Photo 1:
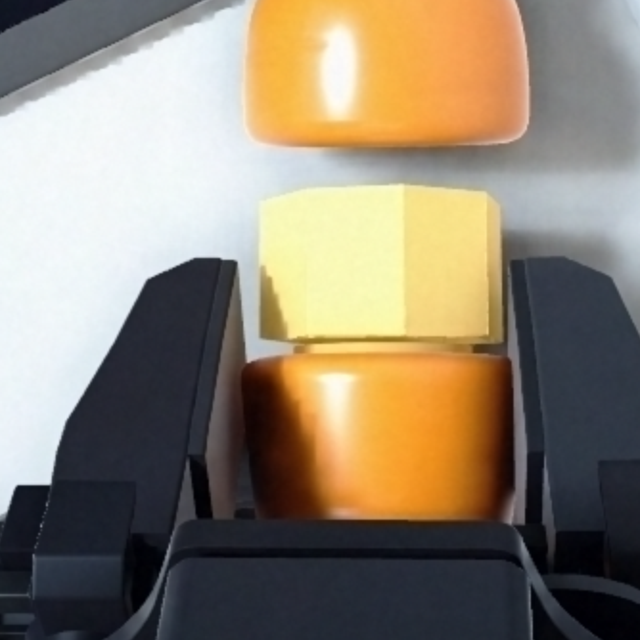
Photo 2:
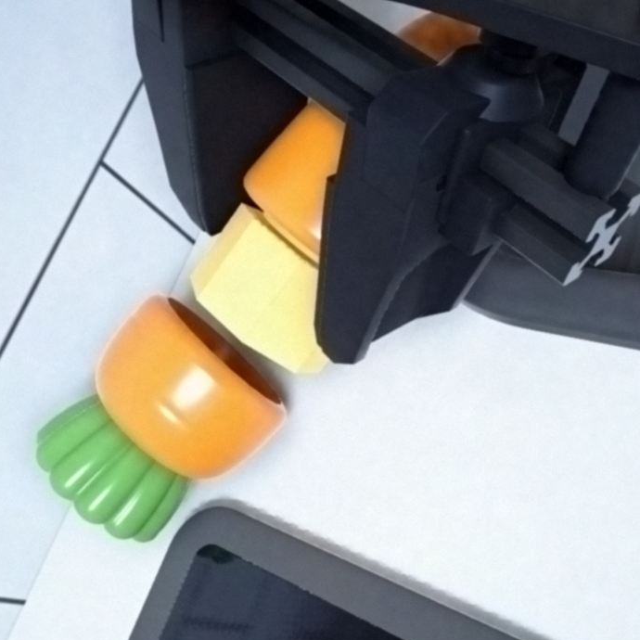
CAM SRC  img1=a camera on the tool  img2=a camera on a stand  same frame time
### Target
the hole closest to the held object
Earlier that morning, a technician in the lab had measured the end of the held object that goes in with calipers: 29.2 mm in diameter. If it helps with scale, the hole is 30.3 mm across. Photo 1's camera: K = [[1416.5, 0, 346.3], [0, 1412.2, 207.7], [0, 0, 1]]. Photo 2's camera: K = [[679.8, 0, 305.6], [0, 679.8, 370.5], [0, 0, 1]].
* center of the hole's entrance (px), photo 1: (386, 143)
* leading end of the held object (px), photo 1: (381, 203)
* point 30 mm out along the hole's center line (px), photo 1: (389, 372)
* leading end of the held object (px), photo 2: (254, 325)
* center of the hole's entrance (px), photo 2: (225, 351)
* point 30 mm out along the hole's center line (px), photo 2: (330, 241)
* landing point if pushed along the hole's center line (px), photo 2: (227, 353)
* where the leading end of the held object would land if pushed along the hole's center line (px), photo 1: (380, 143)
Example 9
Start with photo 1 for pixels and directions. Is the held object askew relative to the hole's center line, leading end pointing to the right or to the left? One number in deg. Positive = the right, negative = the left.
0
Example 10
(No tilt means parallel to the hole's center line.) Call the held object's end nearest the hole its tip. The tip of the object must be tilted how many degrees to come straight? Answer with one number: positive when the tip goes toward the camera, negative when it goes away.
+12°
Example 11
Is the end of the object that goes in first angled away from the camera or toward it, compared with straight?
away
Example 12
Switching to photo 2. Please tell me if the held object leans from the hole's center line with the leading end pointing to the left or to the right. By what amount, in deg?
7° right
